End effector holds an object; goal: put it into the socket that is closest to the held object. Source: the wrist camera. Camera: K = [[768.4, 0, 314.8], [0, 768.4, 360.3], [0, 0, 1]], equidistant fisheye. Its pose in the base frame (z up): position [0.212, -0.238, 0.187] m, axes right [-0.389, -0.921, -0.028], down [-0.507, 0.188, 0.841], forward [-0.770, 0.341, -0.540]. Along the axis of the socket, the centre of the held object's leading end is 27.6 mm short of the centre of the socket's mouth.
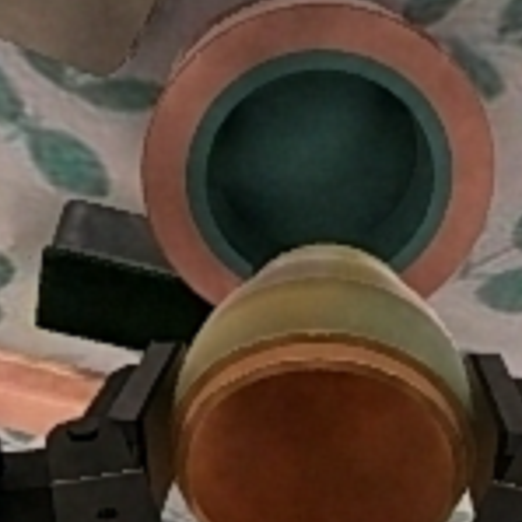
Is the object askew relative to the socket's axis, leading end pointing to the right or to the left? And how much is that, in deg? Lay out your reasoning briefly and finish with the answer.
Leading end at (327, 321)
50 mm back along its center line: (321, 459)
If it were straight, that would be at (346, 457)
The difference has a component of 25.5 px to the left
At about 5.53 px/mm, that's 25.5 / 5.53 = 4.6 mm
Its back end leans asin(4.6 / 50) = 5° that way, so its leading end points to the right
Answer: right, 5°
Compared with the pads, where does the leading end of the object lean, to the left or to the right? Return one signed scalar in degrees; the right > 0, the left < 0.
0
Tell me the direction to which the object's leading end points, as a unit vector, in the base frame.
[-0.38, 0.15, -0.91]
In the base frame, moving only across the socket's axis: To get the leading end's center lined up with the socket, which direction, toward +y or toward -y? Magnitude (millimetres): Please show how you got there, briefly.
Move to the right ≈ 4.0 mm, along [-0.28, -0.95, -0.14]
Move away from the viewer ≈ -24.5 mm, along [-0.89, 0.20, 0.40]
y: 4.0 × -0.95 + -24.5 × 0.2 = -8.7 mm
Answer: -y, 8.7 mm
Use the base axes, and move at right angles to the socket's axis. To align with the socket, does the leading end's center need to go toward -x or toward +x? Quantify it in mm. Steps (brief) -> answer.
Move to the right ≈ 4.0 mm, along [-0.28, -0.95, -0.14]
Move away from the viewer ≈ -24.5 mm, along [-0.89, 0.20, 0.40]
x: 4.0 × -0.28 + -24.5 × -0.89 = 20.7 mm
Answer: +x, 20.7 mm
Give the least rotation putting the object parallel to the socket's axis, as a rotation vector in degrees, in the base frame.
[5, -1, -2]
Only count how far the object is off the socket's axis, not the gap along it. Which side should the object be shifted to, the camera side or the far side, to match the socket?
The camera side, 24.5 mm.
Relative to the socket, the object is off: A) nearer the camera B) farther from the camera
B
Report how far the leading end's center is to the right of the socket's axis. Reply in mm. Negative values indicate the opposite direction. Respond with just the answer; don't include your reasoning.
-4.0
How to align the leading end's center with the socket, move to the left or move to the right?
right
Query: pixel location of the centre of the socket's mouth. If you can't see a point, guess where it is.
(320, 182)
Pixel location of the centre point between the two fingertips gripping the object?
(324, 396)
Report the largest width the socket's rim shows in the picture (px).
229 px
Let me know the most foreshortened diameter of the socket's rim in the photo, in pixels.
213 px
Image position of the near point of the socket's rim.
(302, 70)
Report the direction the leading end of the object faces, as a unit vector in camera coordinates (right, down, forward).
[0.03, -0.54, 0.84]
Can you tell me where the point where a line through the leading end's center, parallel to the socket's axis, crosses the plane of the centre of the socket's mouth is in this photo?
(319, 270)
